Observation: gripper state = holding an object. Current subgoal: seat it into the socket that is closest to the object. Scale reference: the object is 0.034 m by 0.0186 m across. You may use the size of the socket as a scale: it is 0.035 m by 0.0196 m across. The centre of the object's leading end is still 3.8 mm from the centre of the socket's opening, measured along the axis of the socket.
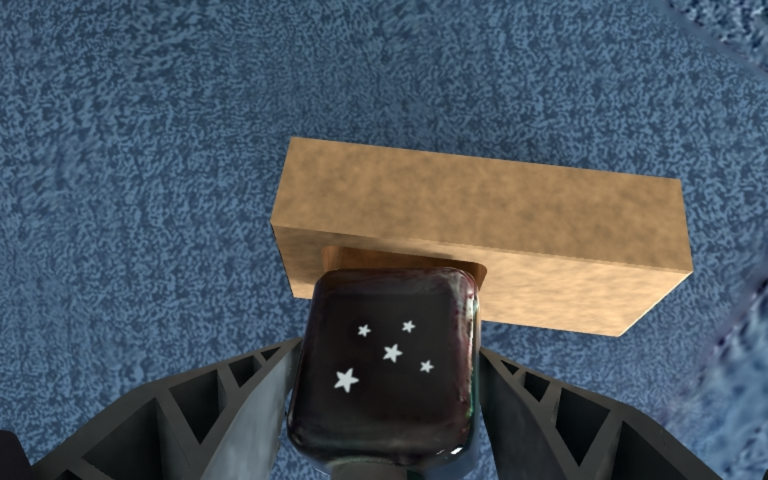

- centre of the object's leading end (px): (400, 290)
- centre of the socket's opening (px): (402, 274)
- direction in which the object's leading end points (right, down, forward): [0.11, -0.81, 0.58]
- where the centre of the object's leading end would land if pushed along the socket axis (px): (402, 274)

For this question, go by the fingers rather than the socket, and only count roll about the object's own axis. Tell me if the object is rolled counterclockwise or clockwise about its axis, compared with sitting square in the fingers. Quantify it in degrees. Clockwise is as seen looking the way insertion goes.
12° counterclockwise

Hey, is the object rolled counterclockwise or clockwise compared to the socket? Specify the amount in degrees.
13° counterclockwise

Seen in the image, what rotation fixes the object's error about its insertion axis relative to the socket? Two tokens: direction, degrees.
clockwise 13

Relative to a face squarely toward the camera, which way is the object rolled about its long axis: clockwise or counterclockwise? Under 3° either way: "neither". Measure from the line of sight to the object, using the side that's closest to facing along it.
counterclockwise

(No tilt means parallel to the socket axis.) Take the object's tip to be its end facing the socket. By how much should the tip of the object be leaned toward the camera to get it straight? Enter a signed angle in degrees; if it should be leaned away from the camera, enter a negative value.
7°

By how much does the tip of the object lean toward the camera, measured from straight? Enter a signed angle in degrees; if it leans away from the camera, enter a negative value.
-7°
